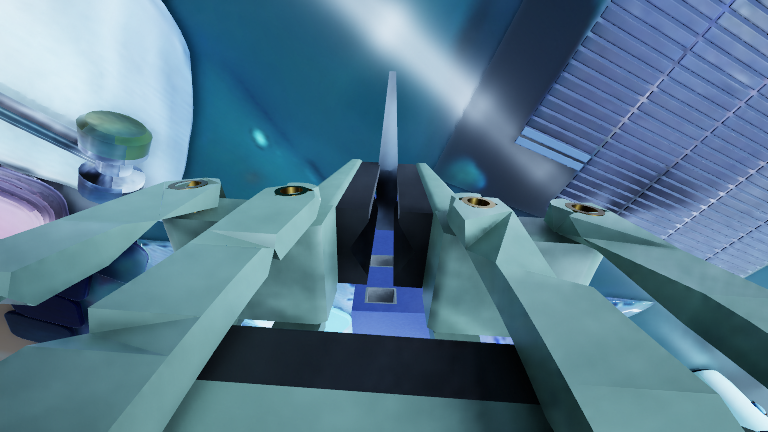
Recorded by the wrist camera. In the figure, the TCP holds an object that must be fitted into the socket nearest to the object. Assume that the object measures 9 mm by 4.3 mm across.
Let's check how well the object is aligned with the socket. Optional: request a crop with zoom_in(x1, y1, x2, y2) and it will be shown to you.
zoom_in(330, 160, 470, 300)
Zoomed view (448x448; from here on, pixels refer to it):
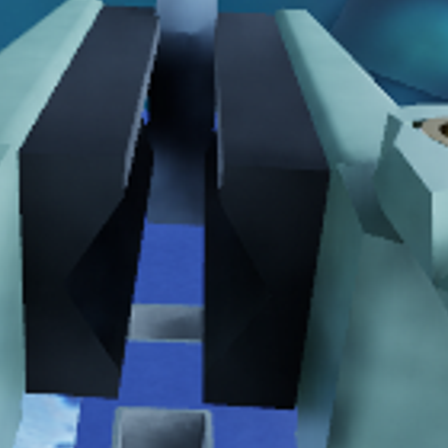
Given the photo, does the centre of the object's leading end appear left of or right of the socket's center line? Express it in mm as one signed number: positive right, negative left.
0.7
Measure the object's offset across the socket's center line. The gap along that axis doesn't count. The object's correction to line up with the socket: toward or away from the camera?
Away
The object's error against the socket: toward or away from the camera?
Toward
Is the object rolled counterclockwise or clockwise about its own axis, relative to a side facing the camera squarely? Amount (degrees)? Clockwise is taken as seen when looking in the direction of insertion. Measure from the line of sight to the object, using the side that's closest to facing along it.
clockwise, 1 degree
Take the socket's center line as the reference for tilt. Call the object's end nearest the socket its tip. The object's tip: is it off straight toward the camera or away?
Toward, by 8°.
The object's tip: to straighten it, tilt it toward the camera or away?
Away, by 8°.
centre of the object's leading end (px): [176, 218]
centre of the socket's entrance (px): [166, 322]
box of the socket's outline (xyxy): [127, 305, 204, 341]
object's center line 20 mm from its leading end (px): [183, 85]
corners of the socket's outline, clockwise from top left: [130, 305], [203, 308], [204, 341], [127, 337]
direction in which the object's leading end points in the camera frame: [-0.04, 0.90, 0.44]
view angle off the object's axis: 61 degrees
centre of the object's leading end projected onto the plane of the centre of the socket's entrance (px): [170, 332]
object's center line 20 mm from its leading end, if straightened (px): [183, 93]
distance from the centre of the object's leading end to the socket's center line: 2.3 mm
